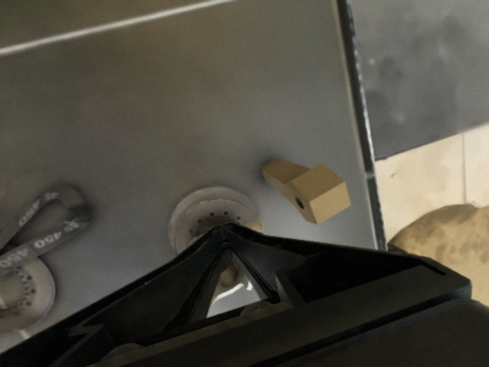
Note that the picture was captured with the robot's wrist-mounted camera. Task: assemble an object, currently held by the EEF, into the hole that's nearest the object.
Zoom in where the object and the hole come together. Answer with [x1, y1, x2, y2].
[230, 160, 330, 260]
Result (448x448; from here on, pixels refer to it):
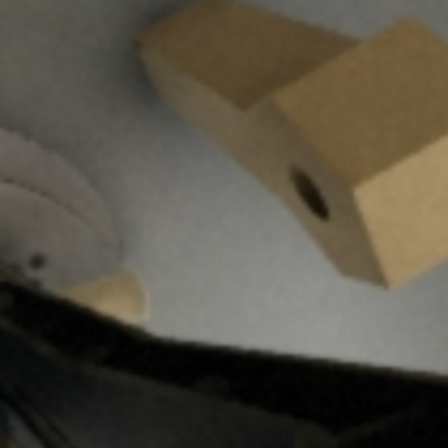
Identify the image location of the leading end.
[141, 293]
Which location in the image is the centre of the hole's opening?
[308, 192]
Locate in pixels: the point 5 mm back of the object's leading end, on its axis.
[107, 304]
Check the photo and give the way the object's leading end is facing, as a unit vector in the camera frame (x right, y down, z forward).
[0.95, -0.24, 0.21]
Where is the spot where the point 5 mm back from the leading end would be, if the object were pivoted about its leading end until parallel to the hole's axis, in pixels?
[109, 311]
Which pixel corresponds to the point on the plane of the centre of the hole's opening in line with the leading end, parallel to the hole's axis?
[311, 196]
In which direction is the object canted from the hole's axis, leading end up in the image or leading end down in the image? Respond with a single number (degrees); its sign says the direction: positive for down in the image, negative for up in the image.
11
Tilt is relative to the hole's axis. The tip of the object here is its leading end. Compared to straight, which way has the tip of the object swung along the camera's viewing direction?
Away from the camera
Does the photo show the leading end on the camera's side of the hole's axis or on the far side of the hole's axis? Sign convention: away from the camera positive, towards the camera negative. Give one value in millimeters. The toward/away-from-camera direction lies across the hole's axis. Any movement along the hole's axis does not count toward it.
-0.4
